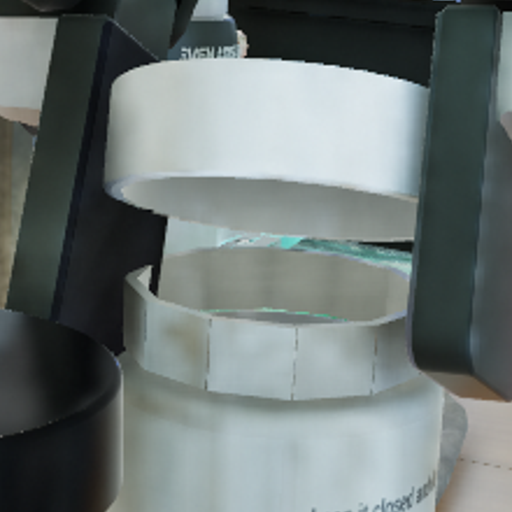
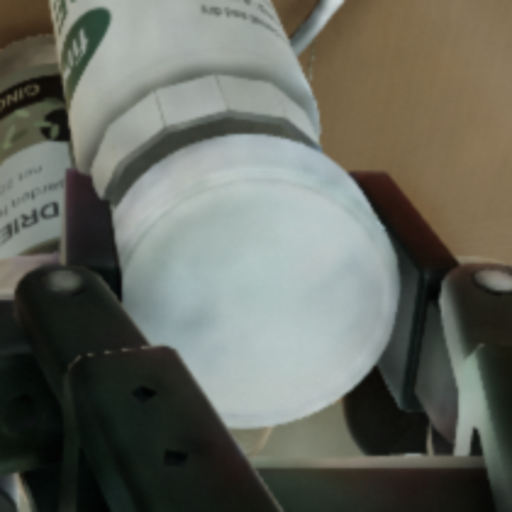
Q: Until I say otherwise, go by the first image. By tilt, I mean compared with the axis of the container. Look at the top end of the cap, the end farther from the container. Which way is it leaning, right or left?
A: Right

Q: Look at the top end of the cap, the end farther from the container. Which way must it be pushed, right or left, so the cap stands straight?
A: Left

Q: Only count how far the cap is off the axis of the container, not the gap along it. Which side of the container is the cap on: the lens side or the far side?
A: the lens side

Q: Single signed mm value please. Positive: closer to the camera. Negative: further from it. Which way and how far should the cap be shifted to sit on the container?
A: -4.4

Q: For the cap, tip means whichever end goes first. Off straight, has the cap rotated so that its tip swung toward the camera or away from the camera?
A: Toward the camera

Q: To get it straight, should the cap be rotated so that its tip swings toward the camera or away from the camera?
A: Away from the camera

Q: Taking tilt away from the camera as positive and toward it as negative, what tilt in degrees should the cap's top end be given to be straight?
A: -21°
